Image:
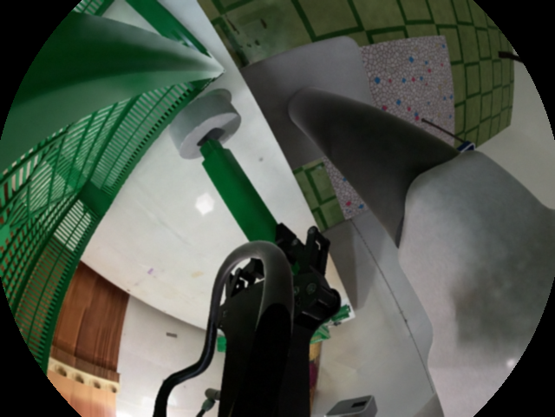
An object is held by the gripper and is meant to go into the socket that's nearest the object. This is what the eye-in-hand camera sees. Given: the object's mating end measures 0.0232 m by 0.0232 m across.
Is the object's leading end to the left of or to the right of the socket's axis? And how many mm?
5.4 mm left
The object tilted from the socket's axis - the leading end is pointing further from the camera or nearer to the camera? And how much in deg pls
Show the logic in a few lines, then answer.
If it were straight, the object would be seen about 67° from end-on
It's seen about 62° from end-on
Its back end leans 67 - 62 = 5° nearer to the camera, so its leading end points further from the camera
Final answer: 5° further
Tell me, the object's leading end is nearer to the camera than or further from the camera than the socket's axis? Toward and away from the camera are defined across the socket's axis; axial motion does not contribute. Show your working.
Leading end at [209, 145], socket at [211, 137]
Gap along the axis ≈ 2.0 mm
Pushed straight in, it lands at [207, 143]
Its miss has a component of 2.8 px further from the camera
Scale that way ≈ 0.44 px/mm
Offset = 2.8 / 0.44 = 6.4 mm
Final answer: Further
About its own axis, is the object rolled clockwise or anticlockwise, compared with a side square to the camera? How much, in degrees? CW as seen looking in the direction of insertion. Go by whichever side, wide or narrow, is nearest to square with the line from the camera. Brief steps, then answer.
Across its leading end, its midline runs from [203, 150] to [214, 139]
Square to the camera, that would run from [201, 149] to [216, 140]
So it's rolled about 29° anticlockwise
Final answer: 29° anticlockwise
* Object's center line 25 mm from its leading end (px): [222, 166]
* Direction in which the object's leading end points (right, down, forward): [-0.55, -0.84, 0.03]
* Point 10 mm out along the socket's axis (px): [217, 146]
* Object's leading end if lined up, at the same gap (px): [212, 139]
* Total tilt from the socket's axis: 5°
